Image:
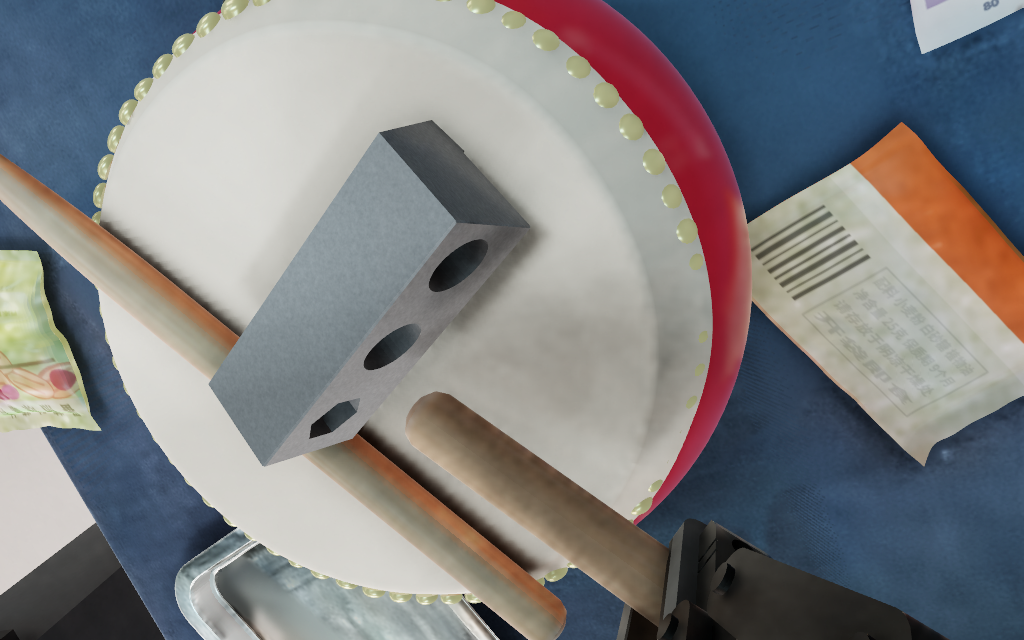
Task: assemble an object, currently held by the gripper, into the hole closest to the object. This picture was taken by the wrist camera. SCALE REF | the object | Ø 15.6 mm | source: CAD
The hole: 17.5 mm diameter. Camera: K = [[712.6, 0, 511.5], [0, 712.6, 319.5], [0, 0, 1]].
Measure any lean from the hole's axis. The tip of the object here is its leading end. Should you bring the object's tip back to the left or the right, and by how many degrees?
The right, 16°

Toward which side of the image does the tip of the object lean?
Left

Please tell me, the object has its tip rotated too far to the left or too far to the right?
Too far to the left.

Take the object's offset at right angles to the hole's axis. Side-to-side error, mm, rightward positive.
-5 mm

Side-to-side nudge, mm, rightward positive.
5 mm

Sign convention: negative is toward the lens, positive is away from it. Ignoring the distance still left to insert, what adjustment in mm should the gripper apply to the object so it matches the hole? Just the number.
-3

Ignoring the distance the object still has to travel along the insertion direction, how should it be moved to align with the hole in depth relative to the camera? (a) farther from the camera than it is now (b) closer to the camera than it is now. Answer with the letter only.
b

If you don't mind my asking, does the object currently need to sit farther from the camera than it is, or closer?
closer
